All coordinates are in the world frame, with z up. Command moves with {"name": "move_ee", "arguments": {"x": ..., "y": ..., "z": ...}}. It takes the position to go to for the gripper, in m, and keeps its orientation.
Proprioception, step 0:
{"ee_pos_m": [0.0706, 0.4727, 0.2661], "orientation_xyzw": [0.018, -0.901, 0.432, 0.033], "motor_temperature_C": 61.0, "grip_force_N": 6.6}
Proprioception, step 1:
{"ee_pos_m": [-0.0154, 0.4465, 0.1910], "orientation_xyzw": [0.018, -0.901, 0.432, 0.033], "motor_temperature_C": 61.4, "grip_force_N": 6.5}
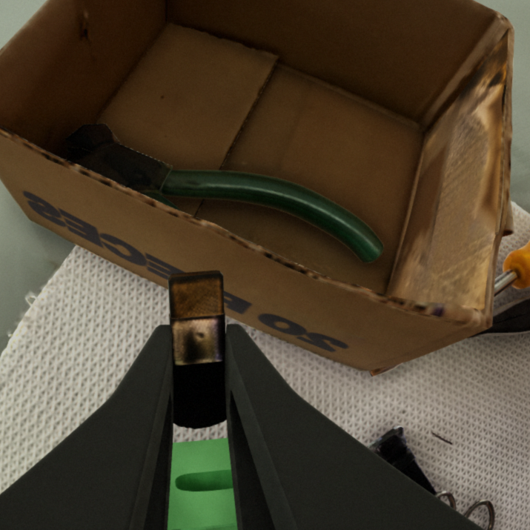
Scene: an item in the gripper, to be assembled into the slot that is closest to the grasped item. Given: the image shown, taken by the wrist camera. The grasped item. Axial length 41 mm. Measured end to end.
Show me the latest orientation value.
[0.018, -0.901, 0.432, 0.033]
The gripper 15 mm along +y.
{"name": "move_ee", "arguments": {"x": -0.0154, "y": 0.4615, "z": 0.1910}}
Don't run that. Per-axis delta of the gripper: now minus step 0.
[-0.0860, -0.0262, -0.0751]
